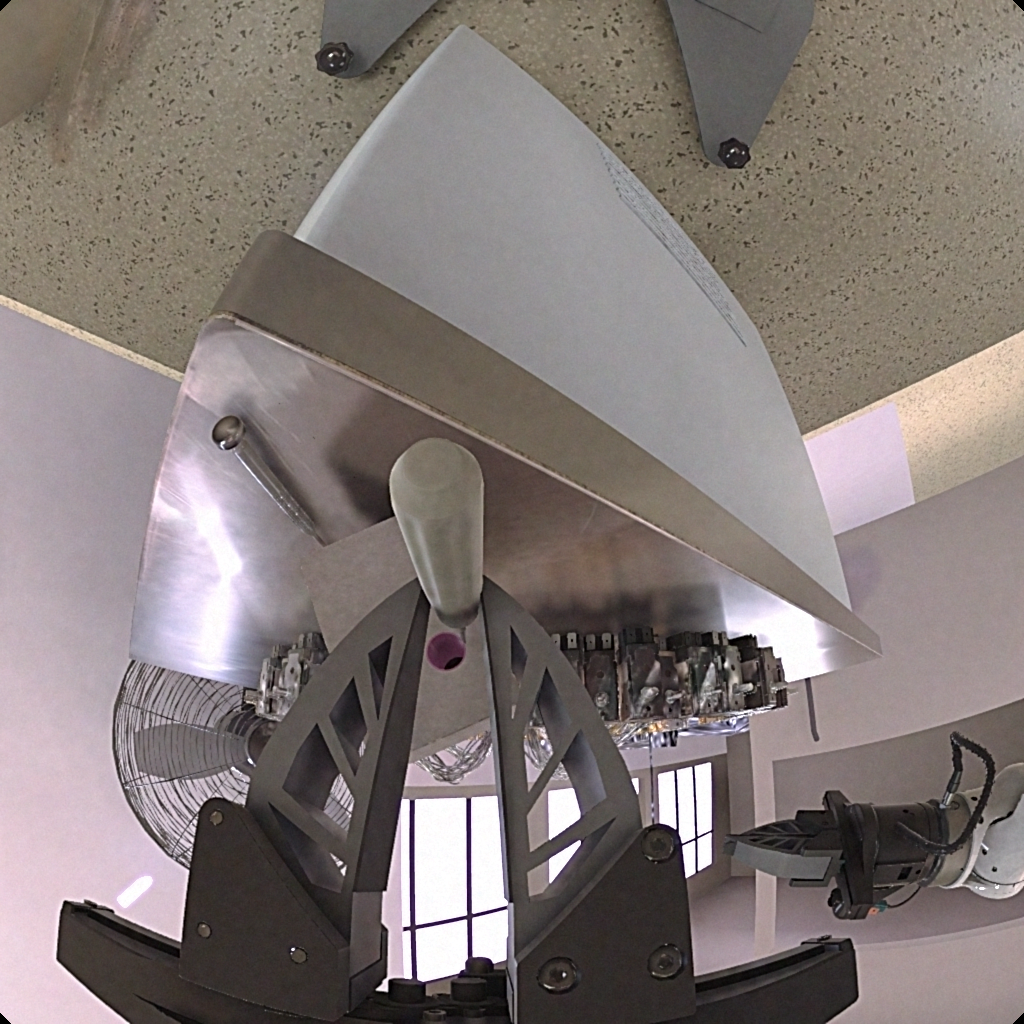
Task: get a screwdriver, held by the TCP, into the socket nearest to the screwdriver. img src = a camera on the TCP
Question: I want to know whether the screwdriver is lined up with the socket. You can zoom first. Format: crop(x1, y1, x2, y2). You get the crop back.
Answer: crop(410, 580, 540, 710)
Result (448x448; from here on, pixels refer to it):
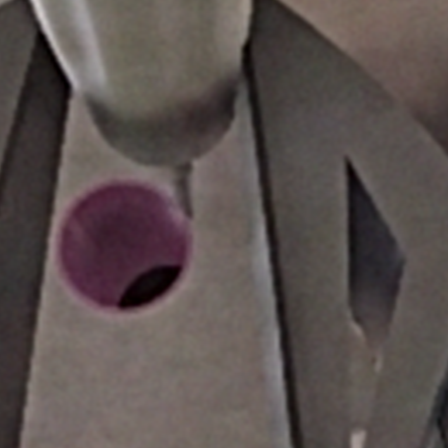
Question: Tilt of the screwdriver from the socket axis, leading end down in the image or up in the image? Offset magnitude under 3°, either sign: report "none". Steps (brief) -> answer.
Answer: Leading end at (185,213)
50 mm back along its center line: (152,31)
If it were straight, that would be at (111,40)
The difference has a component of 9.9 px up in the image
At about 14.89 px/mm, that's 9.9 / 14.89 = 0.7 mm
Its rear end leans asin(0.7 / 50) = 1° that way, so its leading end points down in the image
Final answer: none
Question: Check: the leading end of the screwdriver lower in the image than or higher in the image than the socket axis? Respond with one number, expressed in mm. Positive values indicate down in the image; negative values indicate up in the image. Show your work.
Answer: Leading end at (185,213), socket at (123,245)
Gap along the axis ≈ 1.5 mm
Pushed straight in, it lands at (186,217)
Its miss has a component of 29.9 px up in the image
Scale that way ≈ 10.55 px/mm
Offset = 29.9 / 10.55 = 2.8 mm
Final answer: -2.8
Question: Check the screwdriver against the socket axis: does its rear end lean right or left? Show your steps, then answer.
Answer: Leading end at (185,213)
50 mm back along its center line: (152,31)
If it were straight, that would be at (111,40)
The difference has a component of 40.0 px right
At about 15.59 px/mm, that's 40.0 / 15.59 = 2.6 mm
Its rear end leans asin(2.6 / 50) = 3° that way, so its leading end points left
Final answer: right
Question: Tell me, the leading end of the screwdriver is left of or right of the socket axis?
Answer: right
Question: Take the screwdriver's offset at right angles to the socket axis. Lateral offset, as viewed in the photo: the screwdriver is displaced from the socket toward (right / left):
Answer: Right
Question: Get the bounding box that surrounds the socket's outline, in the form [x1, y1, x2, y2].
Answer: [60, 184, 187, 308]
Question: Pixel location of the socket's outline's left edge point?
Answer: (59,244)
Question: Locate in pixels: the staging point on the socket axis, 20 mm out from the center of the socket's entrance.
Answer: (91,196)
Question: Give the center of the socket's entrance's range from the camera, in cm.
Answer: 15.8 cm
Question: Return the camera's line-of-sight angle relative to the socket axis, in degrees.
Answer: 14°
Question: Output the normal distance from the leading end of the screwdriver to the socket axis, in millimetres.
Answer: 6.4 mm
